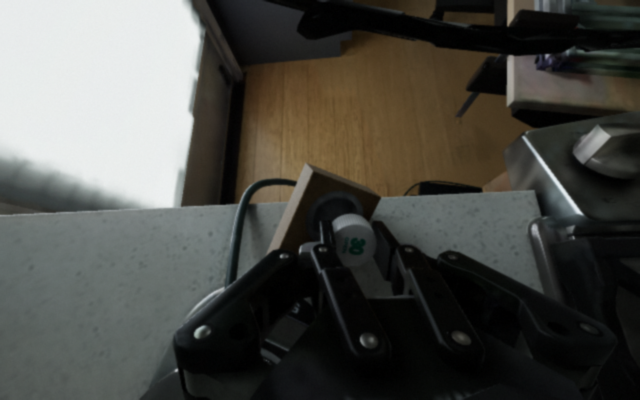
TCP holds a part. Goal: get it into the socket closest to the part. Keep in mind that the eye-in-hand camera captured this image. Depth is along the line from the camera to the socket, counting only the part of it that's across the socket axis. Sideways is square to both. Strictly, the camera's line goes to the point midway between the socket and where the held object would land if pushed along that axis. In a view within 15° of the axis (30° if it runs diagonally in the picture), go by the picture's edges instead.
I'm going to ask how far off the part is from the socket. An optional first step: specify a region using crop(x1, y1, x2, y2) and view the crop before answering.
crop(280, 180, 390, 290)
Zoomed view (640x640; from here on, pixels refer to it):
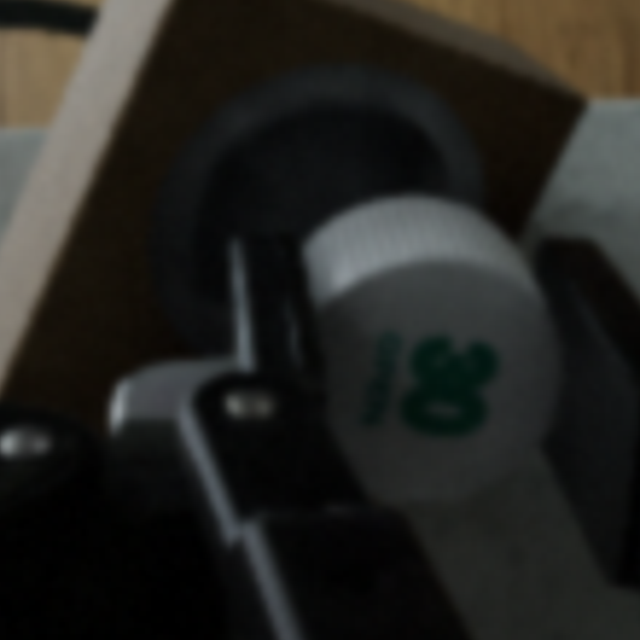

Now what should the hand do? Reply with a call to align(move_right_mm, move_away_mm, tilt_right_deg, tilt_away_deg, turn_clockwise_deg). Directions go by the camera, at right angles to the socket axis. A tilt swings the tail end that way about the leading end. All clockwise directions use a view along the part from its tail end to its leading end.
align(-1.6, -13.3, 9, 10, 0)

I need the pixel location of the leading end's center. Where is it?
(404, 317)

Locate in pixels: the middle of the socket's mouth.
(321, 230)

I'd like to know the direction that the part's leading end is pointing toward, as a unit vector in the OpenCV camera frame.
[-0.04, -0.32, 0.95]

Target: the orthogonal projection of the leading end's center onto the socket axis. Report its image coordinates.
(334, 247)

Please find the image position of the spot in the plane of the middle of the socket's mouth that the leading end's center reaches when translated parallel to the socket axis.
(390, 298)

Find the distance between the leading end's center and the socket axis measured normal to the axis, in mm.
13.4
